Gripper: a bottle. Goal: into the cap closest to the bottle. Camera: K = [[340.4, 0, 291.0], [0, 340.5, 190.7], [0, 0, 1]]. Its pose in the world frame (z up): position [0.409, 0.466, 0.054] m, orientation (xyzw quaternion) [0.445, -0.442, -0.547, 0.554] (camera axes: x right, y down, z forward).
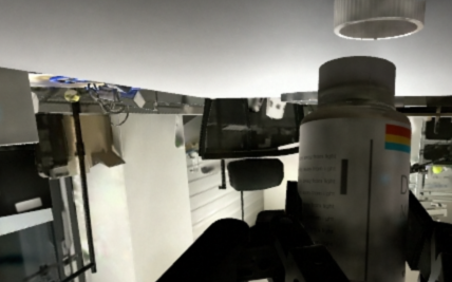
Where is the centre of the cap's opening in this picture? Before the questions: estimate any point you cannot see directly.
(377, 30)
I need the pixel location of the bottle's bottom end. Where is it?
(356, 70)
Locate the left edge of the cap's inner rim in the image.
(338, 32)
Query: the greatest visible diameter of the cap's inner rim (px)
79
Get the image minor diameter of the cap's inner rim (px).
19
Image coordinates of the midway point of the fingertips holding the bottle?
(345, 199)
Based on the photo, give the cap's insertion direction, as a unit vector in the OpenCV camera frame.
[0.00, -0.98, -0.21]
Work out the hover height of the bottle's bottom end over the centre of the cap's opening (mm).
18
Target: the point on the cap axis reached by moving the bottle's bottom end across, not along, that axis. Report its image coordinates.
(375, 71)
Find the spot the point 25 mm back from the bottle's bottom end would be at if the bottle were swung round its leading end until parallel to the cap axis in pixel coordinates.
(354, 125)
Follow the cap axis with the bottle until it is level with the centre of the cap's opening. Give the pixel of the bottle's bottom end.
(358, 28)
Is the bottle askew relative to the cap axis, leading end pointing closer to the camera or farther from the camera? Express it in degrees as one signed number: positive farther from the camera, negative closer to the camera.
11.9
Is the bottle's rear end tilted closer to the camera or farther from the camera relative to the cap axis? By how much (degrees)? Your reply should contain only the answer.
11.9° closer
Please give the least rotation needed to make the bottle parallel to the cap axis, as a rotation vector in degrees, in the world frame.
[3, -12, 0]
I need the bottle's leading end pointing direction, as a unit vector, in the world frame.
[-0.20, -0.04, -0.98]
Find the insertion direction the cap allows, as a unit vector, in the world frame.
[0.00, 0.00, -1.00]
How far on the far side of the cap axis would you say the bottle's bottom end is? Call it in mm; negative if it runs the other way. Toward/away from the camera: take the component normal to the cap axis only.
-4
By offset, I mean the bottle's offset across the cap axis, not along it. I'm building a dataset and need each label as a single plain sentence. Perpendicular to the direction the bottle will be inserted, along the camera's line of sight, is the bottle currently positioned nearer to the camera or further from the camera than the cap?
It is positioned nearer to the camera.
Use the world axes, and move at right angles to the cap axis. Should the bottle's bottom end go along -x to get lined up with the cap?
yes
